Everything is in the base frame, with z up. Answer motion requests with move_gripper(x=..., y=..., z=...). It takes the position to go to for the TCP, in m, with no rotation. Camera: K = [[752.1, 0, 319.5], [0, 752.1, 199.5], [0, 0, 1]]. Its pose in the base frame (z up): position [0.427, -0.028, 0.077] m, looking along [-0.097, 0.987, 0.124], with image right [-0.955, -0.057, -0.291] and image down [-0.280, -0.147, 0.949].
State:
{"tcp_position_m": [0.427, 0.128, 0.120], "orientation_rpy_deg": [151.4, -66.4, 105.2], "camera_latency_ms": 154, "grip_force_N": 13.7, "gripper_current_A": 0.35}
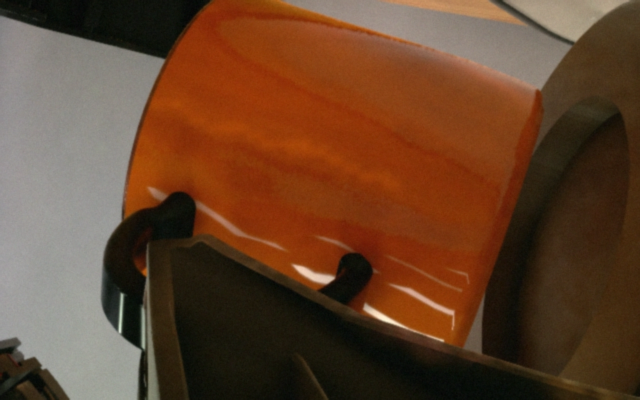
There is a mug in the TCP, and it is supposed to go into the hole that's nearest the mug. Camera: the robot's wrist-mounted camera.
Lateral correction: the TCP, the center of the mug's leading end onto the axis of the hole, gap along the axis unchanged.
move_gripper(x=0.427, y=0.133, z=0.119)
